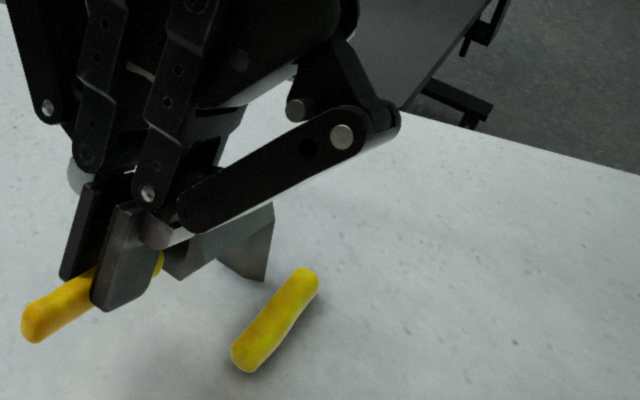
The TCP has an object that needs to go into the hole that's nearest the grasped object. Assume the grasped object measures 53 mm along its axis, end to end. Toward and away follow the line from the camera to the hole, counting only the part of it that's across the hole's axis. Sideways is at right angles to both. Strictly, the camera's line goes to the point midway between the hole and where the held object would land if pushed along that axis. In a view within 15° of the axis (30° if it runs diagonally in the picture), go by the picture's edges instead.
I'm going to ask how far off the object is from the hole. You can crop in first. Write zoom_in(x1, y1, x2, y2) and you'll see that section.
zoom_in(20, 160, 250, 390)
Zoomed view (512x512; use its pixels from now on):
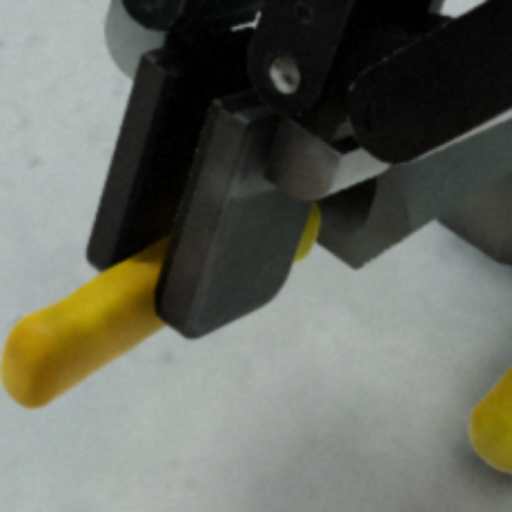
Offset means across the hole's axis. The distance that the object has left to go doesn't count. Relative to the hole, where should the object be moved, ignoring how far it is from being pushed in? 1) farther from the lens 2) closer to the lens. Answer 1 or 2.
2
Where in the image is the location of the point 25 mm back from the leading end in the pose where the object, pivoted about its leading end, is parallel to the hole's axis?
(182, 282)
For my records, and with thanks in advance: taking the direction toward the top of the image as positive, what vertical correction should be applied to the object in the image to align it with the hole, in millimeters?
+2 mm
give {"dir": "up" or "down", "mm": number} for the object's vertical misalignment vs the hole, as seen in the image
{"dir": "down", "mm": 2}
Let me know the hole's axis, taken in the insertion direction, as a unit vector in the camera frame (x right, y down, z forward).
[0.47, -0.32, 0.82]
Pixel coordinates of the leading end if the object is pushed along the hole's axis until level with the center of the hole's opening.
(308, 210)
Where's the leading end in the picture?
(300, 214)
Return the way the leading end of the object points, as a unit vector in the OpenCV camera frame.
[0.48, -0.31, 0.82]
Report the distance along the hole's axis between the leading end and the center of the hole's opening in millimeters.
2 mm
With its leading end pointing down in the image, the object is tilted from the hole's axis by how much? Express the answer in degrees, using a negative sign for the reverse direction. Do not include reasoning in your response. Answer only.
+1
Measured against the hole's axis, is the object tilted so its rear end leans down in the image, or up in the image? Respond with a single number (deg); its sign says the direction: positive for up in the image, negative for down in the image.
+1
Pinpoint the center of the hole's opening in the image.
(335, 179)
